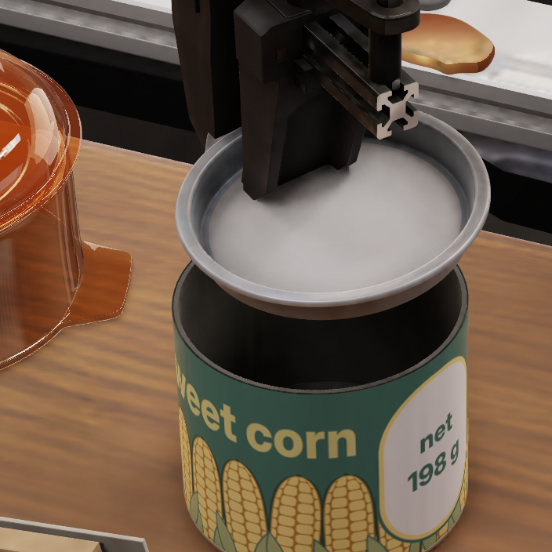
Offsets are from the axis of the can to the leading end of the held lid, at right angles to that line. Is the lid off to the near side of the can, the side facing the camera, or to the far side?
near

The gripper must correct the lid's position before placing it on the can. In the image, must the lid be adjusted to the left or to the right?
To the left

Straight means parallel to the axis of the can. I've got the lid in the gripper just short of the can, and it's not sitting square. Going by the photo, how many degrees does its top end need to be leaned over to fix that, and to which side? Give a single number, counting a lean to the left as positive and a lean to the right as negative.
-4°

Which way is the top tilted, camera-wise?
Toward the camera.

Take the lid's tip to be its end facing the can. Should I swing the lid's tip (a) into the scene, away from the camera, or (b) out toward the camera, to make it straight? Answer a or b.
b
